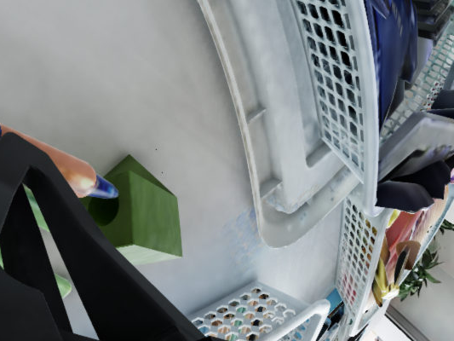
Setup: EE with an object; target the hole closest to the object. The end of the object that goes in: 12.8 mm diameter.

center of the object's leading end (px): (115, 193)
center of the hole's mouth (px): (103, 207)
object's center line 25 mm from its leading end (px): (65, 174)
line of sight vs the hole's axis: 38.9 degrees
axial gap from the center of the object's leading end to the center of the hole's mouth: 0.0028 m
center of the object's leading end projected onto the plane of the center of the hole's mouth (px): (119, 195)
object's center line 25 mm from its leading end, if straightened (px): (71, 173)
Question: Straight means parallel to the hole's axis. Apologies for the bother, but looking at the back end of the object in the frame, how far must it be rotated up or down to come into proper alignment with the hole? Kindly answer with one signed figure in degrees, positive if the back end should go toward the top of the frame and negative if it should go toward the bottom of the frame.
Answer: +2.2°
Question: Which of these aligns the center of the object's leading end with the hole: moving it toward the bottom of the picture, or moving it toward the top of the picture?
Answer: down
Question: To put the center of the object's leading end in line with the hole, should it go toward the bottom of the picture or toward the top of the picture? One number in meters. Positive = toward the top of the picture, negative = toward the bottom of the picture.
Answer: -0.0065
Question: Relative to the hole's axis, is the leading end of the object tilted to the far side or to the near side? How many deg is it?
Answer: near side, 5.7 degrees
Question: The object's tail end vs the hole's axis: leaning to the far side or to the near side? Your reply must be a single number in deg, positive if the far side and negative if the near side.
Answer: +5.7
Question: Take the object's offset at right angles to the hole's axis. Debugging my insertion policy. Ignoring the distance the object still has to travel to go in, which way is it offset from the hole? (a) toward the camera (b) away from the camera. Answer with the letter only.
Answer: a
